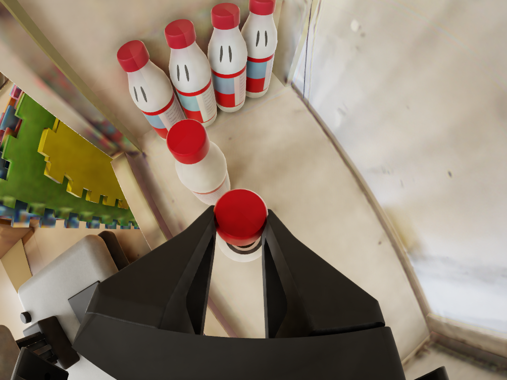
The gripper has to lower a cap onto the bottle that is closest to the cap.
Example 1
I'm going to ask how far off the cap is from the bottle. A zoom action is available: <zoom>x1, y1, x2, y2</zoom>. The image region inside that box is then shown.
<zoom>190, 150, 310, 270</zoom>
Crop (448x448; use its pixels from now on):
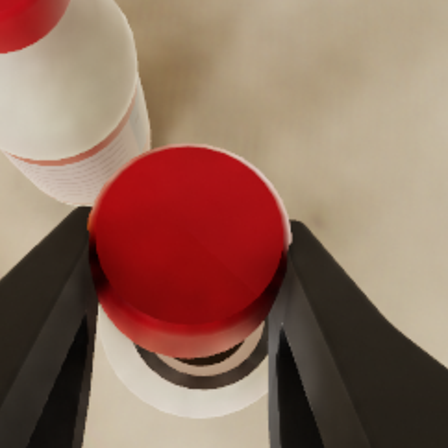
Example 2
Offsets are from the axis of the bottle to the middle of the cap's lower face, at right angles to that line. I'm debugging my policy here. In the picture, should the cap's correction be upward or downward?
Downward
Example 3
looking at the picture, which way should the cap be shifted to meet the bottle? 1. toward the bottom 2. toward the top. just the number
1
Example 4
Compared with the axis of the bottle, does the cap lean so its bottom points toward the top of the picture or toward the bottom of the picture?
down
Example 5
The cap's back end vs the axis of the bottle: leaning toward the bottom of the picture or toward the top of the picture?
up
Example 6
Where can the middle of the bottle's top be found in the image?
(203, 314)
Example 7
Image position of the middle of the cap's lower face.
(186, 266)
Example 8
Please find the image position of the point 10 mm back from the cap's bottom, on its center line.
(188, 243)
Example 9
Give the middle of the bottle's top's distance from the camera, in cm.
12.3 cm
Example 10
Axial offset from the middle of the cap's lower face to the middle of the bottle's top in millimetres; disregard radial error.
Hard to tell from nearly end-on: probably 3 to 16 mm. A look from the side would settle it.
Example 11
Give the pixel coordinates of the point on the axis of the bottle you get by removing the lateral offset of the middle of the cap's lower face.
(204, 314)
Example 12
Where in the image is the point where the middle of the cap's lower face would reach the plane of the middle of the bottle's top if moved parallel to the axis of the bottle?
(186, 269)
